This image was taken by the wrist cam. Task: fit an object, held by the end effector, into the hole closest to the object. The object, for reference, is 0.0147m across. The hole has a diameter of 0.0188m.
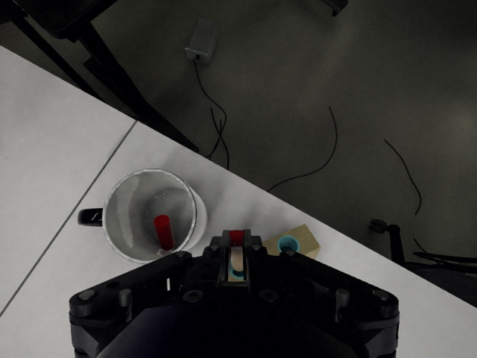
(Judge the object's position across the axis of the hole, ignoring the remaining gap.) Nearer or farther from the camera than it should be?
farther
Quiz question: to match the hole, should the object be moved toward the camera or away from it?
Toward it
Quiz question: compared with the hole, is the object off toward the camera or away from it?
Away from it
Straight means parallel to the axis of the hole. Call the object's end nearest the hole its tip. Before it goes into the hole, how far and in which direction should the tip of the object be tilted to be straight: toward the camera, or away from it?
9.1° toward the camera
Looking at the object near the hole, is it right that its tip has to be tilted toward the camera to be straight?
Yes
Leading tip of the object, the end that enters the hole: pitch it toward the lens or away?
Toward the lens
